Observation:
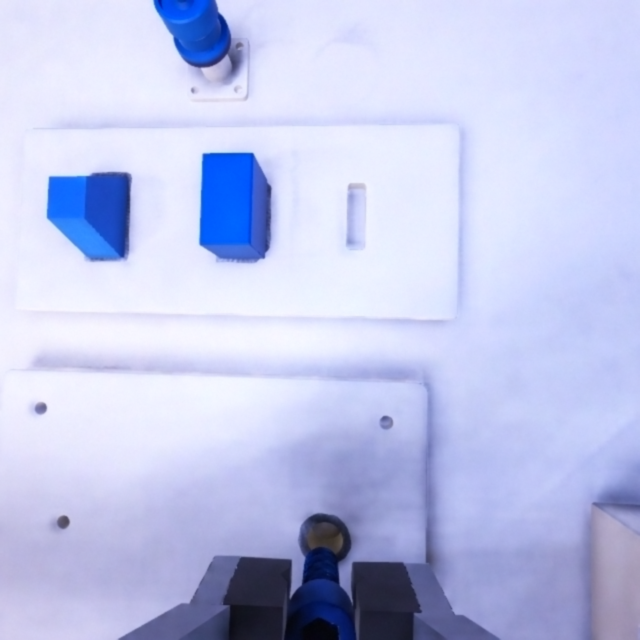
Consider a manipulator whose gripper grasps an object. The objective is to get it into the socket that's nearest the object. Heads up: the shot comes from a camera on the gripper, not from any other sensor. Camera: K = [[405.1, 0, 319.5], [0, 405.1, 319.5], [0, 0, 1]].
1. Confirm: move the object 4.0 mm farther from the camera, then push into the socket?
Not yet. That move goes the wrong way. Tilt the object's tail end 3° left and 5° farther from the camera, pivoting on its leading end. Shift the object 4.0 mm closer to the camera. Then push it straight in.

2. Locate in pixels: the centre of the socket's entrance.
[324, 540]

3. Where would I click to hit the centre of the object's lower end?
[321, 563]

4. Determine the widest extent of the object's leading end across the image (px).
37 px

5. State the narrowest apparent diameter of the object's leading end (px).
34 px

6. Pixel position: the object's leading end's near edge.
[323, 545]

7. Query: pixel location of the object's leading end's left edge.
[304, 561]

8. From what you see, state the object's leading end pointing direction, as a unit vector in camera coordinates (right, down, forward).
[0.01, 0.13, 0.99]

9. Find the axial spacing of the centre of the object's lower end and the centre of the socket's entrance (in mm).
3.0 mm

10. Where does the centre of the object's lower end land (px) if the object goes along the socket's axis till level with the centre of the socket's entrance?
[321, 557]

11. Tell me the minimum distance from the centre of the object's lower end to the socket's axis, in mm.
4.1 mm

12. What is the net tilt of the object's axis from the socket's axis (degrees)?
6°
